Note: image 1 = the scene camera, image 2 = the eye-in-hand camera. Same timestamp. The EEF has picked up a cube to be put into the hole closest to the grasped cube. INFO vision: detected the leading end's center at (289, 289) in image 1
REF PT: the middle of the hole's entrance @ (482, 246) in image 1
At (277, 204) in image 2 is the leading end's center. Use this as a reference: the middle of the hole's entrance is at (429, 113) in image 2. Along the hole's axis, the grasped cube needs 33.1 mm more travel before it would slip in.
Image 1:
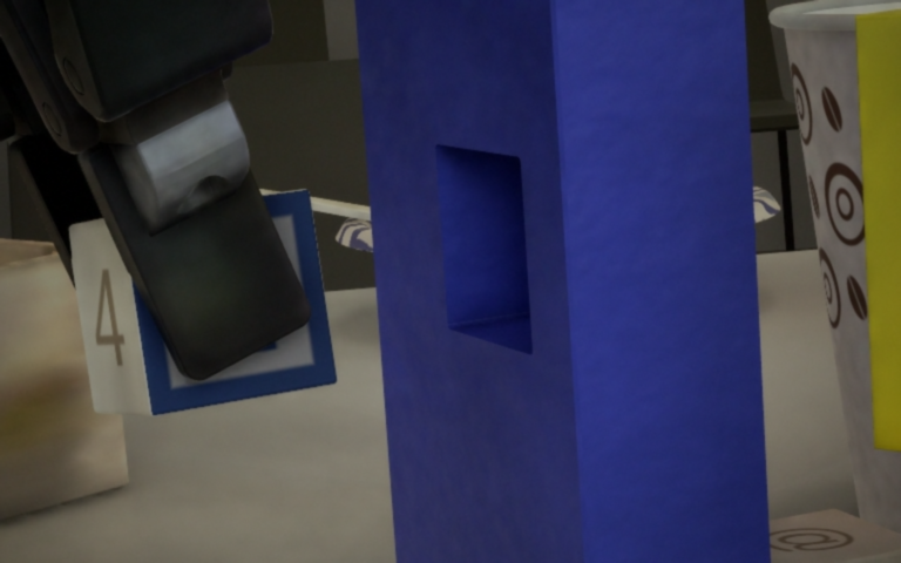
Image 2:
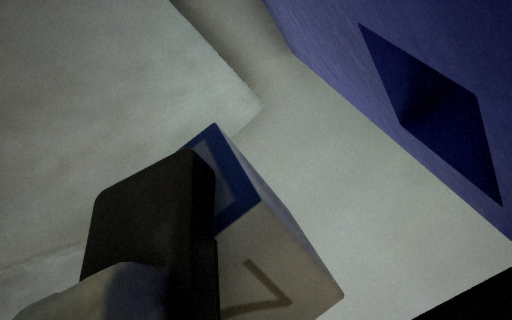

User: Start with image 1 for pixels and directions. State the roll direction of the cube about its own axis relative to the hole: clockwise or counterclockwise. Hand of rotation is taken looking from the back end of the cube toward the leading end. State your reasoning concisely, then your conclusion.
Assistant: Across its leading end, its midline runs from (275, 194) to (303, 383)
Matched to the hole, that would run from (280, 194) to (298, 382)
So it's rolled about 9° counterclockwise
Answer: counterclockwise

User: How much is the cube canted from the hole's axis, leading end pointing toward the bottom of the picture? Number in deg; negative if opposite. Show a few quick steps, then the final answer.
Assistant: Leading end at (289, 289)
30 mm back along its center line: (107, 317)
If it were straight, that would be at (106, 315)
The difference has a component of 3.0 px toward the bottom of the picture
At about 6.57 px/mm, that's 3.0 / 6.57 = 0.5 mm
Its back end leans asin(0.5 / 30) = 1° that way, so its leading end points toward the top of the picture
Answer: -1

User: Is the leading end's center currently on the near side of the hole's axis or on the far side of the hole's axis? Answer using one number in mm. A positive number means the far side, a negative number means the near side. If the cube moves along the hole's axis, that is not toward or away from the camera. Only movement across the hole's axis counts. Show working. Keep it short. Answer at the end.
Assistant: Image 1: leading end at (289, 289), hole at (482, 246)
Image 2: leading end at (277, 204), hole at (429, 113)
Let g be the gap along the axis, d the offset away from image 1's camera, and s the offset downward in image 1
s ≈ 2.5 mm
In image 1 it looks 31.1 mm out along the axis: 0.91 g + 0.43 d = 31.1
In image 2 it looks -3.5 mm across the axis (down is positive): -0.76 d - 0.65 s = -3.5
Solving: g = 33.0 mm, d = 2.5 mm
Answer: 2.5
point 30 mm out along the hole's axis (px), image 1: (311, 270)
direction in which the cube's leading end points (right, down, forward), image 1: [0.89, -0.14, 0.42]
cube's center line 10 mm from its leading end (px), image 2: (236, 236)
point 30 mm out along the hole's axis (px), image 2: (302, 209)
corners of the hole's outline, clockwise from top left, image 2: (356, 21), (476, 95), (503, 208), (400, 125)
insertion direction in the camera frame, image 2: [0.80, -0.61, -0.02]
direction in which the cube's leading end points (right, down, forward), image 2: [0.79, -0.61, -0.04]
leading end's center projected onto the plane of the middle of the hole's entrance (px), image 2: (416, 99)
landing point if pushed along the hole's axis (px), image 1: (478, 262)
